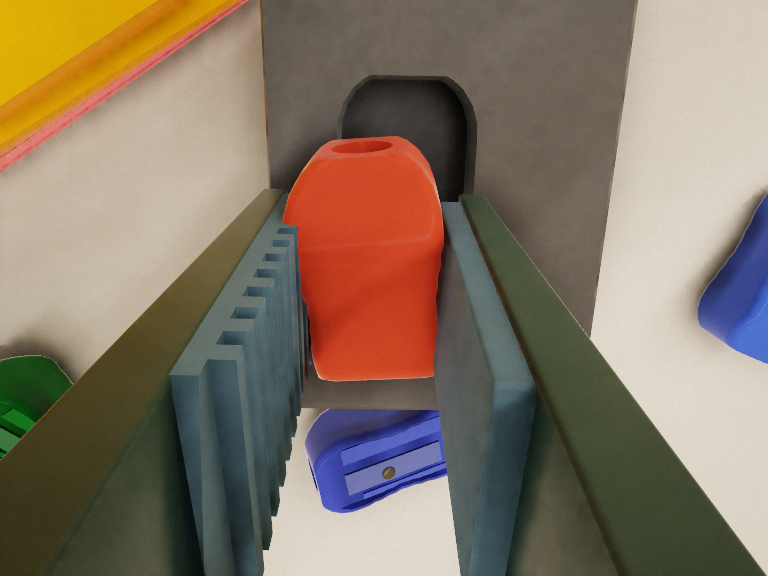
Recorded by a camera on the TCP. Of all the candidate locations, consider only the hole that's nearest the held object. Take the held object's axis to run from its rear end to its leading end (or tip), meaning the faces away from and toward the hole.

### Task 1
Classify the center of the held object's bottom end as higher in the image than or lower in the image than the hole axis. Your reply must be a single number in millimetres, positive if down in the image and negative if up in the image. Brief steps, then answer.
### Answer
Leading end at (374, 251), hole at (405, 198)
Gap along the axis ≈ 6.5 mm
Pushed straight in, it lands at (374, 242)
Its miss has a component of 43.8 px down in the image
Scale that way ≈ 6.05 px/mm
Offset = 43.8 / 6.05 = 7.2 mm
Answer: 7.2
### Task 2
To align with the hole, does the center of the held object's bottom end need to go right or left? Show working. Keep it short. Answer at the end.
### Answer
Leading end at (374, 251), hole at (405, 198)
Gap along the axis ≈ 6.5 mm
Pushed straight in, it lands at (374, 242)
Its miss has a component of 30.1 px left
Scale that way ≈ 6.11 px/mm
Offset = 30.1 / 6.11 = 4.9 mm
Answer: right
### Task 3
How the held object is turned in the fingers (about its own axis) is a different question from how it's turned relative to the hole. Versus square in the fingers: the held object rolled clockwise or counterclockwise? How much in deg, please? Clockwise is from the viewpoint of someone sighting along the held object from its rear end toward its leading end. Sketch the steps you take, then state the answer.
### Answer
Across its leading end, its midline runs from (312, 255) to (437, 248)
Square in the fingers, that would run from (311, 249) to (436, 254)
So it's rolled about 5° counterclockwise
Answer: counterclockwise, 5°
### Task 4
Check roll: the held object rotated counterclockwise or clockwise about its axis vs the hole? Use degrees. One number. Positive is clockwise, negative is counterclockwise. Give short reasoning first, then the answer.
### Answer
Across its leading end, its midline runs from (312, 255) to (437, 248)
Matched to the hole, that would run from (311, 250) to (436, 253)
So it's rolled about 5° counterclockwise
Answer: -5
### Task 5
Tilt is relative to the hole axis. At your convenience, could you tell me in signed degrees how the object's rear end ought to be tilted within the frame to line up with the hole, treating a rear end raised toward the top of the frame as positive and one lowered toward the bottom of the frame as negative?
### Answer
+7°
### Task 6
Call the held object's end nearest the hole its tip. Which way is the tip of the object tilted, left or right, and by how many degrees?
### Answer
Right, 2 degrees
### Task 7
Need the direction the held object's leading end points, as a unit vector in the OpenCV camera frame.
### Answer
[0.03, -0.42, 0.91]
